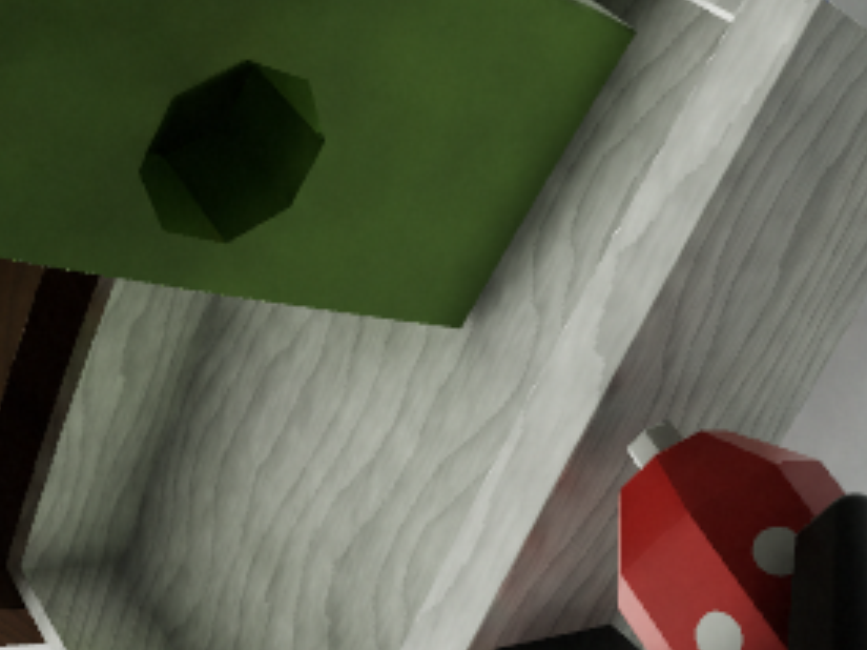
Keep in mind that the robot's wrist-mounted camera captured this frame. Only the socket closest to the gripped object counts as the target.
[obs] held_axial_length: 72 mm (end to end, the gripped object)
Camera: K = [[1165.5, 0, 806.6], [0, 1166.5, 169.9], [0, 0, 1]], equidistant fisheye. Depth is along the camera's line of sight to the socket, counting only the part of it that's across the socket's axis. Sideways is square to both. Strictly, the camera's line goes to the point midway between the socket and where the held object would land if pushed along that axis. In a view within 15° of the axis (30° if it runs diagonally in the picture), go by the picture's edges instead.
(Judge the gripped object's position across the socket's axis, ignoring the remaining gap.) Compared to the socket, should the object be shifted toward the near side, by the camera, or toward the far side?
Toward the near side, 13.7 mm.

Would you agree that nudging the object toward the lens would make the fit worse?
No

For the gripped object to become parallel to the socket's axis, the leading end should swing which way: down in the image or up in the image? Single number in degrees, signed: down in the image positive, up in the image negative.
12

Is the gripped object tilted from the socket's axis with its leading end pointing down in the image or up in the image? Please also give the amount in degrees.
Up, 12 degrees
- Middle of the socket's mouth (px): x=234, y=155
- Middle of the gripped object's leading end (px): x=650, y=437
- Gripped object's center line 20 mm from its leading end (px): x=767, y=602
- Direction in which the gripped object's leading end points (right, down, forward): [-0.58, -0.68, 0.45]
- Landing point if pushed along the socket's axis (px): x=360, y=153
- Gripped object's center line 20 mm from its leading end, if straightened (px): x=797, y=569
